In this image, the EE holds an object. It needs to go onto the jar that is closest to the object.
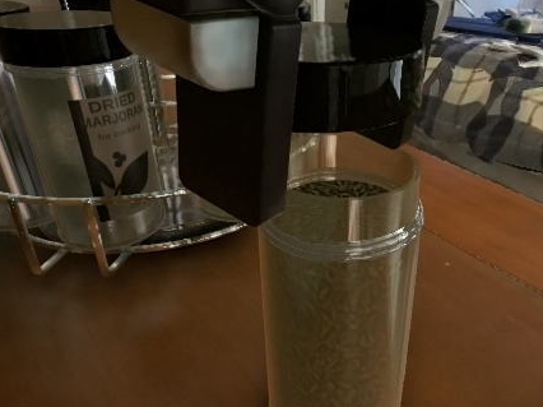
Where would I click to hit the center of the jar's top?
(342, 162)
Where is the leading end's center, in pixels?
(319, 96)
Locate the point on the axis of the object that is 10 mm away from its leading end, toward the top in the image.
(318, 50)
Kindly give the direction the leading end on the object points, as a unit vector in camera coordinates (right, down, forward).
[-0.05, 0.89, 0.46]
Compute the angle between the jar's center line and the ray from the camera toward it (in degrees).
66°
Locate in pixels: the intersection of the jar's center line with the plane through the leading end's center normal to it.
(344, 90)
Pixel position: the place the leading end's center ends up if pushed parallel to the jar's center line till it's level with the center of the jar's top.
(319, 172)
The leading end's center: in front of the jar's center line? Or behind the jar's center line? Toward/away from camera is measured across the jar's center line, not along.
in front
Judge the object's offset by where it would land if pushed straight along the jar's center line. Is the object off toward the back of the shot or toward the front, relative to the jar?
Toward the front
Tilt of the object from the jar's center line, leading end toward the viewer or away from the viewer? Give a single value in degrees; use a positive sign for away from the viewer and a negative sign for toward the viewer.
0
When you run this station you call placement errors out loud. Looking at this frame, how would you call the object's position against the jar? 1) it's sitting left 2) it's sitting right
1
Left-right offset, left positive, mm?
5.5 mm
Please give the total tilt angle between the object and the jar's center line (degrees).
1°
